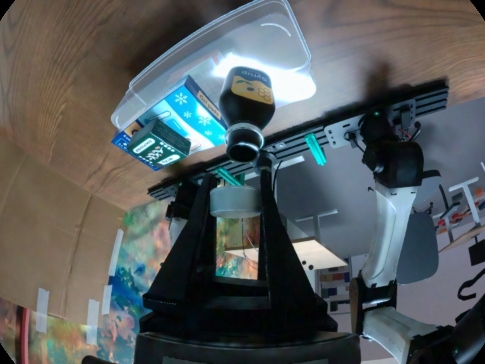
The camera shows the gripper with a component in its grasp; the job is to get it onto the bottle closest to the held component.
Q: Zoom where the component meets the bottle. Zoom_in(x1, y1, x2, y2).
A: zoom_in(160, 100, 290, 230)
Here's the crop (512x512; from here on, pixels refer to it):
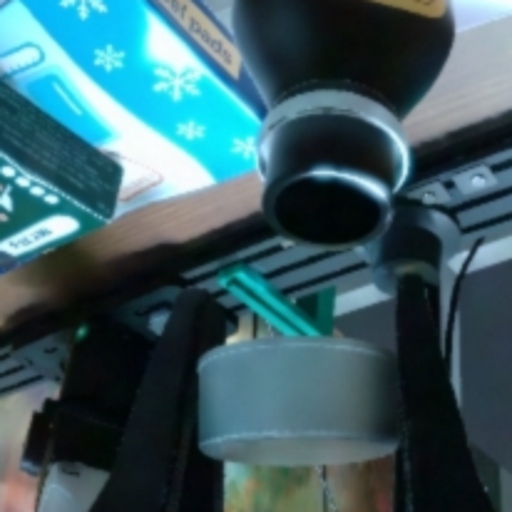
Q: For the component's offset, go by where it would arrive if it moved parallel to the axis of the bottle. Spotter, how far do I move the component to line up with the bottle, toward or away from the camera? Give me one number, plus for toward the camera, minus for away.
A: -6.7 mm
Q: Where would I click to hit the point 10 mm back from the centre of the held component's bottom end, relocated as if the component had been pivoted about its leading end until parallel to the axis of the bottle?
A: (292, 423)
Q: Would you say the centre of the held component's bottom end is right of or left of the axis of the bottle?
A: left
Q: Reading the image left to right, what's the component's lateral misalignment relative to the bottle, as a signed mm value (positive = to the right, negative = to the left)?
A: -2.6 mm
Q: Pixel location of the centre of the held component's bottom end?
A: (297, 364)
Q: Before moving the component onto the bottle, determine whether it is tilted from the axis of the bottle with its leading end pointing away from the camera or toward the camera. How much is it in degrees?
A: 13 degrees toward
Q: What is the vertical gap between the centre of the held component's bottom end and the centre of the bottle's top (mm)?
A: 36.1
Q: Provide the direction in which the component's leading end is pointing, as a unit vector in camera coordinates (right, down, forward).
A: [-0.02, -0.95, 0.31]
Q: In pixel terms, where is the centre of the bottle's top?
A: (327, 212)
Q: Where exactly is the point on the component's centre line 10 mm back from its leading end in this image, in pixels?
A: (298, 428)
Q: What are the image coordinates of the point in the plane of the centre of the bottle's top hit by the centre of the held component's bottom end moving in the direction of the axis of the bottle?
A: (314, 187)
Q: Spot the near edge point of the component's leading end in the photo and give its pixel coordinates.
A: (302, 334)
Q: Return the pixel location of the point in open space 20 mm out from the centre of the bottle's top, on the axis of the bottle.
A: (319, 302)
